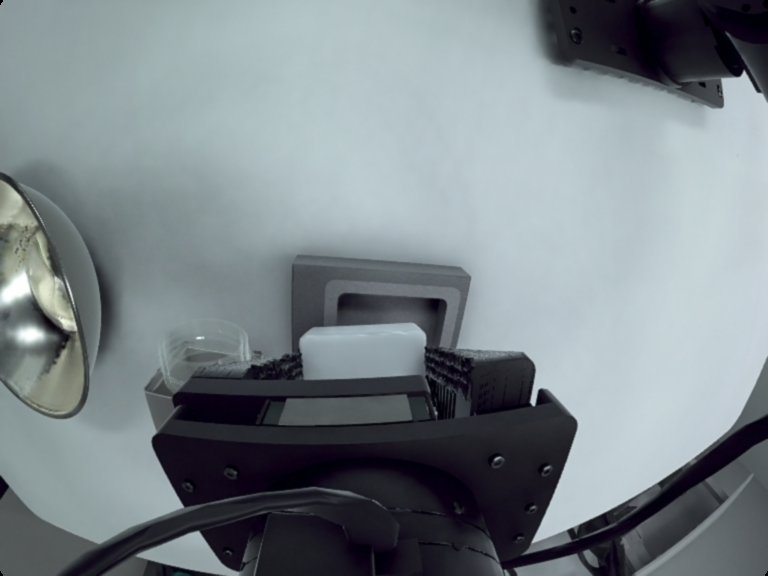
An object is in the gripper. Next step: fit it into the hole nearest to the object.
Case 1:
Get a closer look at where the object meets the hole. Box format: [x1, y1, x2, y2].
[280, 240, 560, 520]
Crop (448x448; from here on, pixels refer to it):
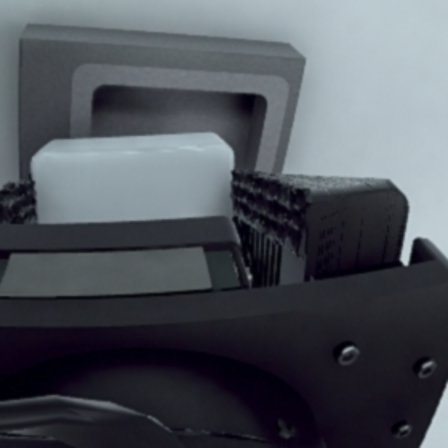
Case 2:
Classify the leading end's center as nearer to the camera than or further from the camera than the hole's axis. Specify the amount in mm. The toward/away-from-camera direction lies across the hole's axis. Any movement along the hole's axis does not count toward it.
10.4 mm further
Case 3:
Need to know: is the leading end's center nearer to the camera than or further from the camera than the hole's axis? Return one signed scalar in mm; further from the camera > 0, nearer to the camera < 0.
10.4
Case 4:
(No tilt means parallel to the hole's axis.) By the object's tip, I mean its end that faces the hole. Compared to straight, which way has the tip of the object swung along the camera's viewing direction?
Away from the camera
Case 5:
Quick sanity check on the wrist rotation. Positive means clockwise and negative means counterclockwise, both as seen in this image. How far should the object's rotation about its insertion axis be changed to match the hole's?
7°
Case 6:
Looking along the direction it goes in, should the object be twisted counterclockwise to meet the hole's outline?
No.
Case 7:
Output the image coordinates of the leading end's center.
[137, 222]
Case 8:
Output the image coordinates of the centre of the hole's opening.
[173, 168]
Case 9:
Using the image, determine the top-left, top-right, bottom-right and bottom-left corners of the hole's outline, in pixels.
[92, 83], [269, 94], [240, 236], [85, 232]
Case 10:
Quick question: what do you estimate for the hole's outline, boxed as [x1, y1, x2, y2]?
[85, 83, 269, 236]
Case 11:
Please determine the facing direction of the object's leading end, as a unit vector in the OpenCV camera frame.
[-0.05, -0.02, 1.00]
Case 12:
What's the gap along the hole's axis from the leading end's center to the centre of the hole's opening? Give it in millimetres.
14.5 mm
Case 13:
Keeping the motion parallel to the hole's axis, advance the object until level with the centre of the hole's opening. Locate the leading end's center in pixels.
[134, 199]
